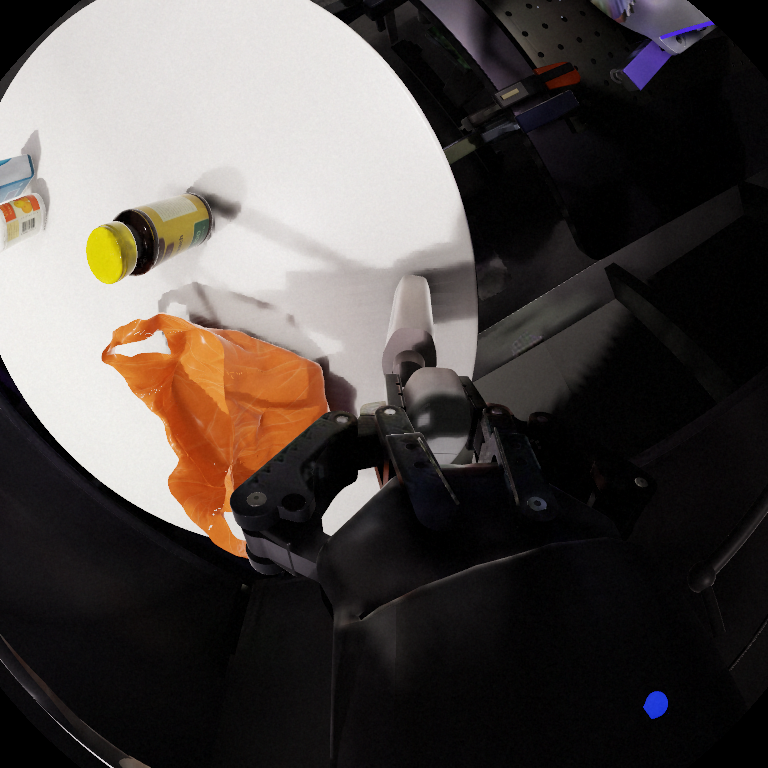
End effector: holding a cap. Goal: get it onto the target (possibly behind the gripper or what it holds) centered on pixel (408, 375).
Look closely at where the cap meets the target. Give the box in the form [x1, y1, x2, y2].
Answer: [370, 300, 510, 440]
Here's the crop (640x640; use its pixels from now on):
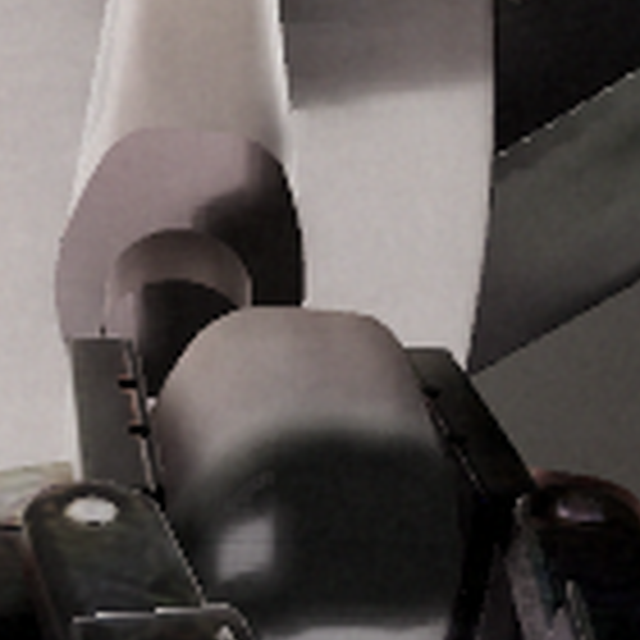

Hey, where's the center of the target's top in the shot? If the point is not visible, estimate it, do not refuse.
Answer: (176, 344)

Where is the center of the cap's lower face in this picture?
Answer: (272, 490)

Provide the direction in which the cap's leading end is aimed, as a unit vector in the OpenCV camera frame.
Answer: [-0.03, -0.57, 0.82]

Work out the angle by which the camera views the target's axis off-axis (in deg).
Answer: 34

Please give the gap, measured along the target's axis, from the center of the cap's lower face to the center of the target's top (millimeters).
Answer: 25

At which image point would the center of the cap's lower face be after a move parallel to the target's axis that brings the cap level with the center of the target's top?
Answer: (269, 352)

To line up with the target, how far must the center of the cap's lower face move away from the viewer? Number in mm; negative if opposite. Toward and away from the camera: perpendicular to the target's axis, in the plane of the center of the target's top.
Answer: -1

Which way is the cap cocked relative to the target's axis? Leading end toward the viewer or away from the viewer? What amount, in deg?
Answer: 1° away

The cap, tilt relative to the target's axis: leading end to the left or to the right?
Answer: left

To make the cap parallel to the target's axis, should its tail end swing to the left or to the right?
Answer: left
